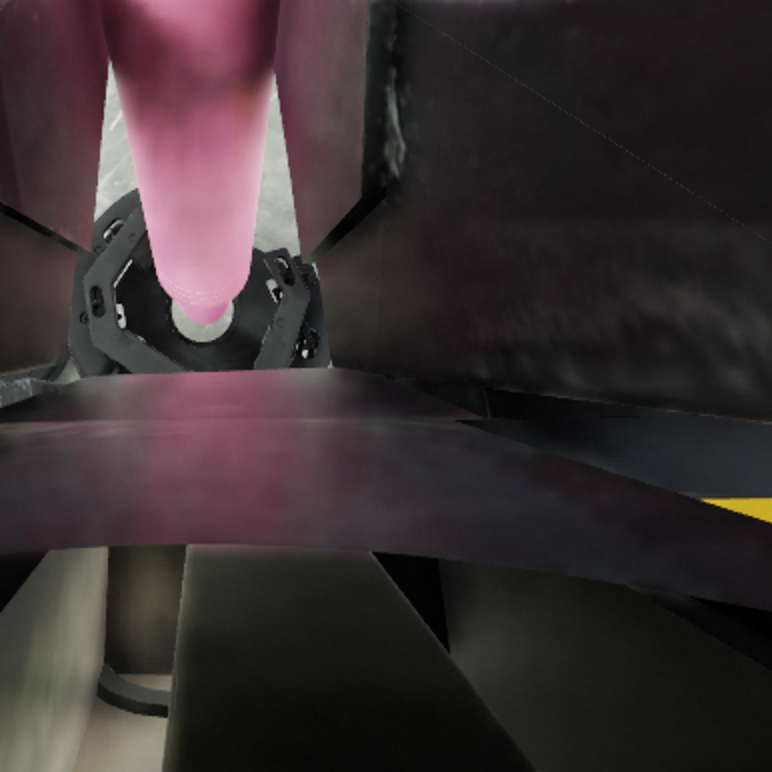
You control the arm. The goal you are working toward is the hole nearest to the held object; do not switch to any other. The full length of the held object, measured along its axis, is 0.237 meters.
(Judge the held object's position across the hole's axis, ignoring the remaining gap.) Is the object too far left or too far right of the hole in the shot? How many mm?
Right, 2 mm

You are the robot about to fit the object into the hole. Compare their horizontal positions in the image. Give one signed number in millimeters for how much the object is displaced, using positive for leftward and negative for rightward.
-2 mm

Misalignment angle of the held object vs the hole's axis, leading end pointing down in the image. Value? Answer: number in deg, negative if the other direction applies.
14

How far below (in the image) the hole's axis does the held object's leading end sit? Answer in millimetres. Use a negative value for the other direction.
3
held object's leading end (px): (204, 304)
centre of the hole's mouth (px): (201, 307)
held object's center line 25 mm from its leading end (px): (203, 276)

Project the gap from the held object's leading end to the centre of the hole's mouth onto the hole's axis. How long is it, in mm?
Unclear when looking along the axis: probably 10 to 36 mm. A look from the side would help.
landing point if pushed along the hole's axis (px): (205, 314)
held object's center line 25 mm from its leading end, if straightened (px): (203, 293)
